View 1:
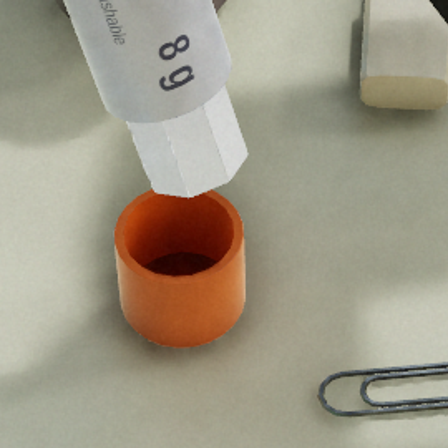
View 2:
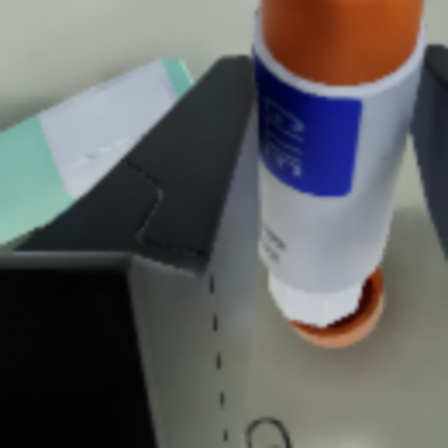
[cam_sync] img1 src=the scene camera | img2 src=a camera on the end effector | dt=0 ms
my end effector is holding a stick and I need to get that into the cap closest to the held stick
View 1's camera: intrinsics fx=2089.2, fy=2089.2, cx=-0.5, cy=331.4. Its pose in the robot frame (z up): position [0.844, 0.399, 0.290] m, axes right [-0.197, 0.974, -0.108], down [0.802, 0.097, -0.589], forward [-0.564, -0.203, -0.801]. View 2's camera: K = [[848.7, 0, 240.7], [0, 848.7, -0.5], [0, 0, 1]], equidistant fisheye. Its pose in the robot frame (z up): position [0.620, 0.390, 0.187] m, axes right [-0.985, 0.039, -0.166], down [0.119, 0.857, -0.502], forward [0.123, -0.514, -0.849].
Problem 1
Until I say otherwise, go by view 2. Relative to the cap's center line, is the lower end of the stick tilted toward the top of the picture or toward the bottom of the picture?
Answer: Down

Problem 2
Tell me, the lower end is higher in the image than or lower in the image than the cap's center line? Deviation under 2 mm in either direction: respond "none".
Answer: Lower

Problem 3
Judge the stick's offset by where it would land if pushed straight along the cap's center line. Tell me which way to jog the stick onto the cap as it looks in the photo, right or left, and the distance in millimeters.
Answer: Right, 1 millimeter

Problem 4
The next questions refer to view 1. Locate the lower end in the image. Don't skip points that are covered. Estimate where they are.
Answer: (196, 162)

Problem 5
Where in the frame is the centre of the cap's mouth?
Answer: (178, 232)

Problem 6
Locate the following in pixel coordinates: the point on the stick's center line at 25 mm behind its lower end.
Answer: (151, 36)

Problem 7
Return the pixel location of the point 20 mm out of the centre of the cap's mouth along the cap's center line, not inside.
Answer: (173, 153)

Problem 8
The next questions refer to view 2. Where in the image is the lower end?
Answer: (316, 284)

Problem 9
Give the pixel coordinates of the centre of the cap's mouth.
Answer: (328, 284)

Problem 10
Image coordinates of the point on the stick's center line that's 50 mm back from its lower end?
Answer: (333, 107)

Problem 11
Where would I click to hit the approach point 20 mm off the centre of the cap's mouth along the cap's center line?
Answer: (320, 262)

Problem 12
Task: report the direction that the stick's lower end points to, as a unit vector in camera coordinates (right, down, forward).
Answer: [0.03, 0.72, 0.69]

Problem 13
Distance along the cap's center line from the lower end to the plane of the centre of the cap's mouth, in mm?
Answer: 19 mm

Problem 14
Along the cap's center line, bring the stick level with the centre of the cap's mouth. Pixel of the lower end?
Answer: (324, 302)

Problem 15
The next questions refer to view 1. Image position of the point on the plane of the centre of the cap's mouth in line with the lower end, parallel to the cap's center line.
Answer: (200, 239)

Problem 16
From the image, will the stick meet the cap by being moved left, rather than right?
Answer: Yes

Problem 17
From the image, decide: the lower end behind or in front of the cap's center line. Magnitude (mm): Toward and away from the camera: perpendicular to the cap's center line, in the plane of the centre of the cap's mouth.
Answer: In front, 2 mm

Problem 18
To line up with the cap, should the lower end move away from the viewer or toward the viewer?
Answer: Away
